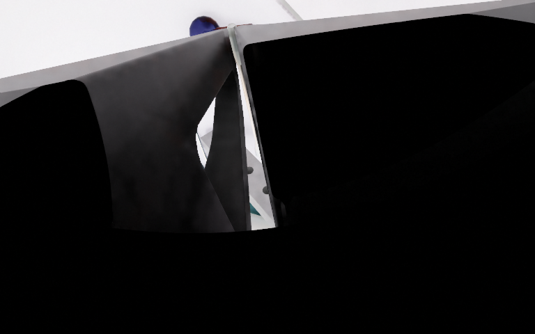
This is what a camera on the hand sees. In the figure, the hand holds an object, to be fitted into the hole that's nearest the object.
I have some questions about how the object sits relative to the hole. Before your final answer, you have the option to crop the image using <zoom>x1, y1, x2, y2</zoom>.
<zoom>200, 100, 320, 220</zoom>
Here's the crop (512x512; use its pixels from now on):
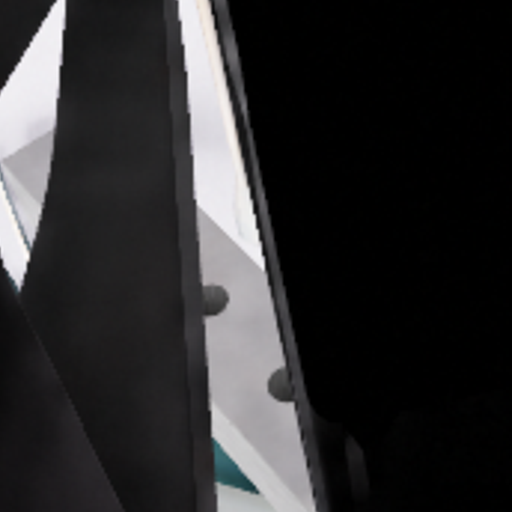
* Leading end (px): [258, 238]
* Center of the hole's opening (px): [288, 384]
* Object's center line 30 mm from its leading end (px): [224, 85]
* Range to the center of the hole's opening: 16.3 cm
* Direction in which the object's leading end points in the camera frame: [0.09, 0.48, 0.87]
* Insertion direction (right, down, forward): [0.10, 0.58, 0.81]
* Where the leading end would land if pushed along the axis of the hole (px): [284, 369]
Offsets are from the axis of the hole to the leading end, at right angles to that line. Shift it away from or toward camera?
Toward
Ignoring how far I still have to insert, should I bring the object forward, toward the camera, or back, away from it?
I should bring it forward.
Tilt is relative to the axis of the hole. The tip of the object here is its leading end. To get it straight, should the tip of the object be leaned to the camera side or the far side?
Lean it 7° to the camera side.
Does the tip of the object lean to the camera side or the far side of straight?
It leans to the far side, by 7°.
